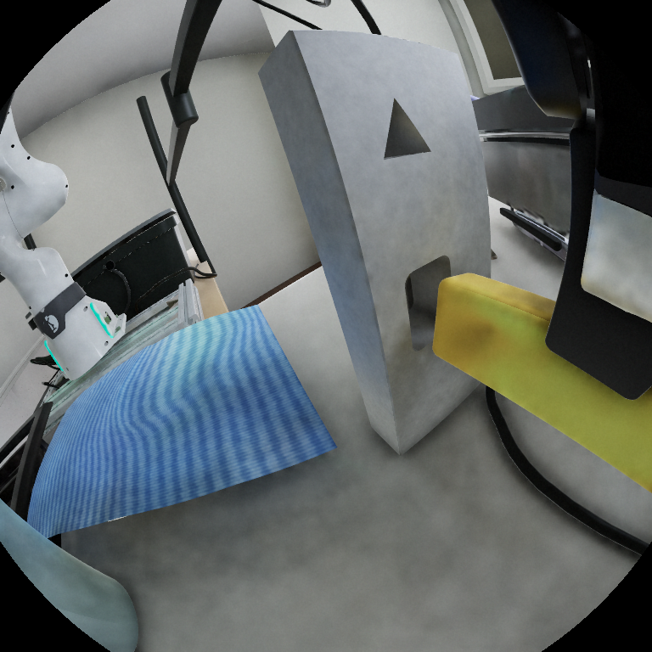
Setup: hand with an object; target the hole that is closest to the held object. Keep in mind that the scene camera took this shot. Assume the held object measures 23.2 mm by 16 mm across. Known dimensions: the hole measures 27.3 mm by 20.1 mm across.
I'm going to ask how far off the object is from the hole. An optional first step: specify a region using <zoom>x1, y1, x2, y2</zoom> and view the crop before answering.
<zoom>292, 120, 652, 480</zoom>
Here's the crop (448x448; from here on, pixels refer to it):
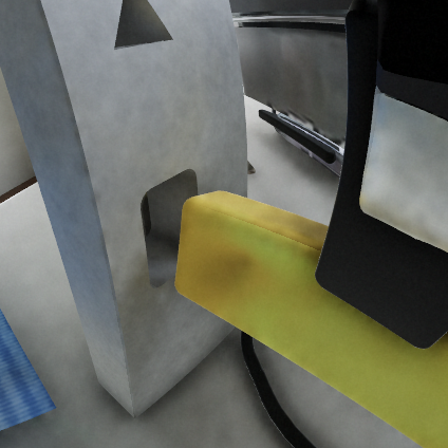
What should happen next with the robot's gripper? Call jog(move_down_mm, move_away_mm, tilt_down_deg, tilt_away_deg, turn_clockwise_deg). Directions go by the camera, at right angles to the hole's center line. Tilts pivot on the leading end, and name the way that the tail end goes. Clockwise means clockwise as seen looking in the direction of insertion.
jog(0.0, -0.2, 1, 1, -14)
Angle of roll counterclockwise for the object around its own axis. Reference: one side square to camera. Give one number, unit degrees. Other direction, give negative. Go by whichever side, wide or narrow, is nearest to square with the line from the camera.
27
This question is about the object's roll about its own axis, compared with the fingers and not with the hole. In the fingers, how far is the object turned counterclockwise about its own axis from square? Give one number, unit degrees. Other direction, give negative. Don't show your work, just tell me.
-32
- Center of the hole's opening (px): (174, 229)
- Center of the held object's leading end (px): (195, 238)
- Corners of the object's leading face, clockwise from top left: (178, 197), (217, 187), (207, 271), (169, 291)
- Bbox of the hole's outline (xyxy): [138, 163, 200, 293]
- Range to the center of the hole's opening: 8.3 cm
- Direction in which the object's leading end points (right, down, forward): [-0.48, -0.35, 0.80]
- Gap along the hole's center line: 0.0063 m
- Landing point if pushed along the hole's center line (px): (175, 230)
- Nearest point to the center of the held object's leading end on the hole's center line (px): (194, 238)
